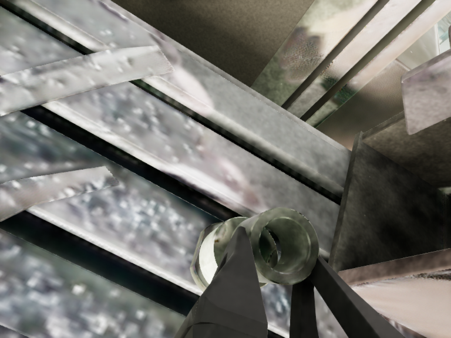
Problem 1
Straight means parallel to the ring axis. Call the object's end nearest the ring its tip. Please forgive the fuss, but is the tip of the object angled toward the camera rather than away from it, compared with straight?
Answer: No
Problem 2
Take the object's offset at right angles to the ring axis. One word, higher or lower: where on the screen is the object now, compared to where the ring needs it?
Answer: lower
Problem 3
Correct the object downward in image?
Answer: No
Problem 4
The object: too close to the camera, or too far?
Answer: Too far
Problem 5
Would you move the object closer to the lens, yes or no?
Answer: Yes
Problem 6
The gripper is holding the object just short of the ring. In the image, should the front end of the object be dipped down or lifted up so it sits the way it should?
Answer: down
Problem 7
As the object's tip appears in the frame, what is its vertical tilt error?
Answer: Tip tilted up
